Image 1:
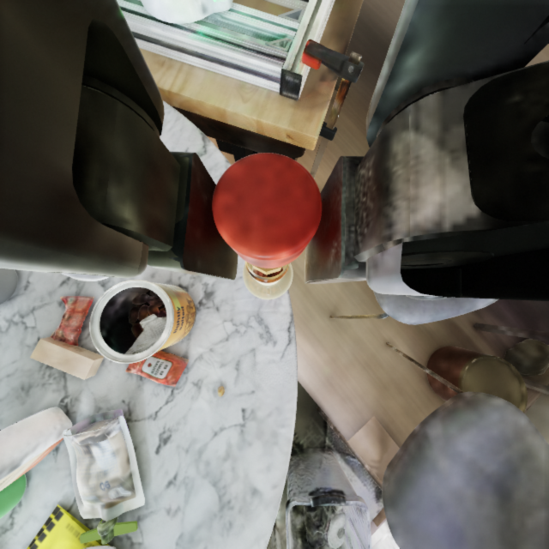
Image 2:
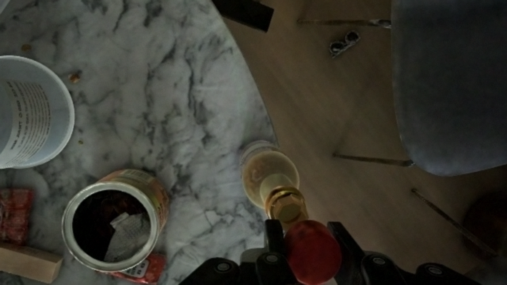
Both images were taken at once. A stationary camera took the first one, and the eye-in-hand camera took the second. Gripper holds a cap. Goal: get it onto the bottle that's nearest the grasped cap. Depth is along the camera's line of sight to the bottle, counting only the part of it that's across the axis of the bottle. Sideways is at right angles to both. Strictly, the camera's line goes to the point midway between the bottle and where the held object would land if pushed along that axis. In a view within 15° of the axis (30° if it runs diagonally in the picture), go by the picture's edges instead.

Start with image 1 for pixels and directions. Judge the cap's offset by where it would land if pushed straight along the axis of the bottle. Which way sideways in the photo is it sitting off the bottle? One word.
right

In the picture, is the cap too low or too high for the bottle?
It's too low in the picture.

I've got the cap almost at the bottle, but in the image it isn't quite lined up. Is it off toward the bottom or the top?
bottom

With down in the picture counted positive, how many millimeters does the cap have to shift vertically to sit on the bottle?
-1.6 mm
